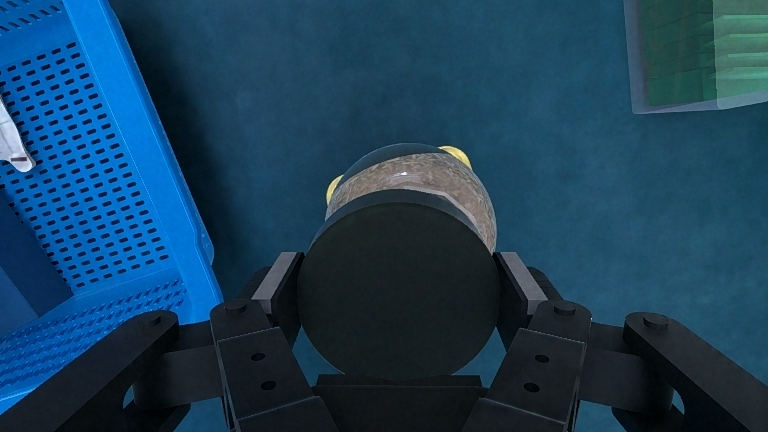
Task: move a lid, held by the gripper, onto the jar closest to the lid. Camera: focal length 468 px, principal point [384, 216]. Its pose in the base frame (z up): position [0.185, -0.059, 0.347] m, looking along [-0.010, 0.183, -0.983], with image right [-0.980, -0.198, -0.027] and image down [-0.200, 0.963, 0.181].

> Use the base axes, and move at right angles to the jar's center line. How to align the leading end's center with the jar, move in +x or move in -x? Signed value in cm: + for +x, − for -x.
-0.57
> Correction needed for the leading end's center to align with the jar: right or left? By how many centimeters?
right, 0.60 cm
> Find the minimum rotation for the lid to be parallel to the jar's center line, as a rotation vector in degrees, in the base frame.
[7, 2, 0]
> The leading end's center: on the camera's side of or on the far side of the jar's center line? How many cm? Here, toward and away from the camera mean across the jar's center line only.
far side, 0.04 cm
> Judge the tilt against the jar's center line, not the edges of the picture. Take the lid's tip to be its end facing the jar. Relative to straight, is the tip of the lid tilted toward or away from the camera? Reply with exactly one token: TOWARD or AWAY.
TOWARD
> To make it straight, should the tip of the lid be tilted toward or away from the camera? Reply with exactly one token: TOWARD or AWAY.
AWAY
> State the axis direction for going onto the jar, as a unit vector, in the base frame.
[0.00, 0.00, -1.00]
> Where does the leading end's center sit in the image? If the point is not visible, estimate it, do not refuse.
[397, 276]
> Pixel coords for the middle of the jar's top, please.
[413, 257]
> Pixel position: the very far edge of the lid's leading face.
[403, 355]
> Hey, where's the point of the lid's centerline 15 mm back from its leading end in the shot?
[398, 296]
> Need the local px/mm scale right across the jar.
2.6
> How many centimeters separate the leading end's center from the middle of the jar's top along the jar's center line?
2.10 cm
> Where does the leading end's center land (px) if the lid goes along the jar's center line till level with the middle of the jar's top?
[397, 259]
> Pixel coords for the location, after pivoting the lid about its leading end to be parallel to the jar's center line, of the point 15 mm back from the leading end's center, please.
[397, 291]
